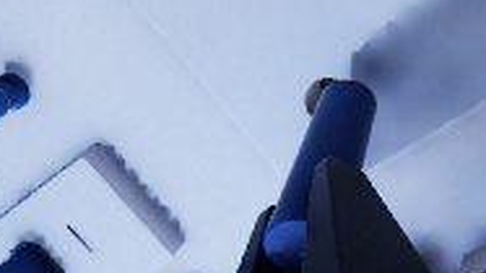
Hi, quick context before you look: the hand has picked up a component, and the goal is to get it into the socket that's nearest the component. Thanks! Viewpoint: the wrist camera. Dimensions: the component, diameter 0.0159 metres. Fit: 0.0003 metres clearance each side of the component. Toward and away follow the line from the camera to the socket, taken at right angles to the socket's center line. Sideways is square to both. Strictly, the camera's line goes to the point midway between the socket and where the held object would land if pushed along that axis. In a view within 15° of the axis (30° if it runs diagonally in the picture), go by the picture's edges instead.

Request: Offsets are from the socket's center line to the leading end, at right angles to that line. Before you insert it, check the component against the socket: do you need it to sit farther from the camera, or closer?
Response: Farther
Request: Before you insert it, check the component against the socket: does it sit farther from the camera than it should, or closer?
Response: Closer
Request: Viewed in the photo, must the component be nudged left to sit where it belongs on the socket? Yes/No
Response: Yes
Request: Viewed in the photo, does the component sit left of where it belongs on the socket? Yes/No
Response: No
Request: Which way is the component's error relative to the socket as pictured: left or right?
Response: Right
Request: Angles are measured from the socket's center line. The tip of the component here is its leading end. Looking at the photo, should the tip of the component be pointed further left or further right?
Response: It should be pointed further right.
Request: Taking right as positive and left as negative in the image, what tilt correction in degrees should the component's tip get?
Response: 7°
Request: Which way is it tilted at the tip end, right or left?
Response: left
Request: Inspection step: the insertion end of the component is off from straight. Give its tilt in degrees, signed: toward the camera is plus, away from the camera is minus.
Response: 4°
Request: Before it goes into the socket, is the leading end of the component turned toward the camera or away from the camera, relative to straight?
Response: toward
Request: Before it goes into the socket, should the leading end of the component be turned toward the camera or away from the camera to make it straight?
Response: away
